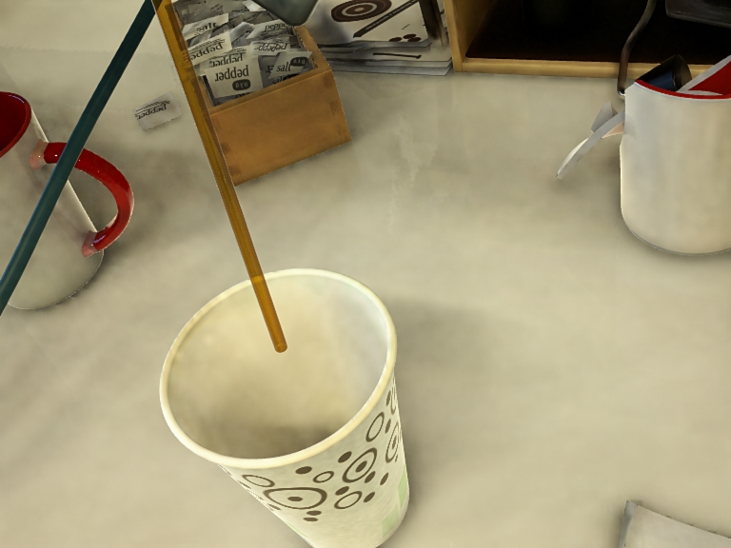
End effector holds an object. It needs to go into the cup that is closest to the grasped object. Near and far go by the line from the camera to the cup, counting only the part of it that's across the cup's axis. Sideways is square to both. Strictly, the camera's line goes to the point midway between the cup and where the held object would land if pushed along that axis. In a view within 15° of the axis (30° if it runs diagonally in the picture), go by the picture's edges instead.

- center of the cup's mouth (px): (275, 356)
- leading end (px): (281, 349)
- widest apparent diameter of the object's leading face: 13 px
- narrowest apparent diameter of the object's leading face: 9 px
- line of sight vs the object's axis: 46.3 degrees
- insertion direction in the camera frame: [0.21, 0.66, 0.72]
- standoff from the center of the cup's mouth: 5.7 mm
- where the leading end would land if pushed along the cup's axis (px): (286, 358)

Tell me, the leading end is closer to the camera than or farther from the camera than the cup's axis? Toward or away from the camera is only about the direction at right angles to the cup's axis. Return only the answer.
closer

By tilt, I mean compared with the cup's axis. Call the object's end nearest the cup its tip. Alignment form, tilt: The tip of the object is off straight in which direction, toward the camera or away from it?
The tip is off straight by 5.1° toward the camera.

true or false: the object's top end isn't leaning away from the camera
false
